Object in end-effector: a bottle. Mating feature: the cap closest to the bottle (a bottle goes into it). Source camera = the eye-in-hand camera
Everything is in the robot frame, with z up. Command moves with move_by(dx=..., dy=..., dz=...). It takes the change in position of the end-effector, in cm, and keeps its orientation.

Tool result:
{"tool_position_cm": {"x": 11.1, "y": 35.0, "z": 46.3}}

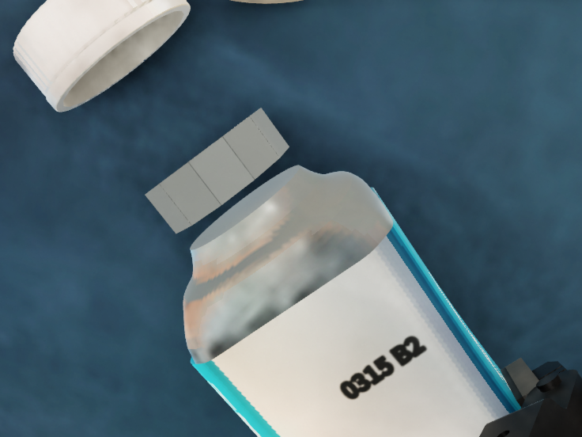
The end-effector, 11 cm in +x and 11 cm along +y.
move_by(dx=11.0, dy=11.0, dz=0.0)
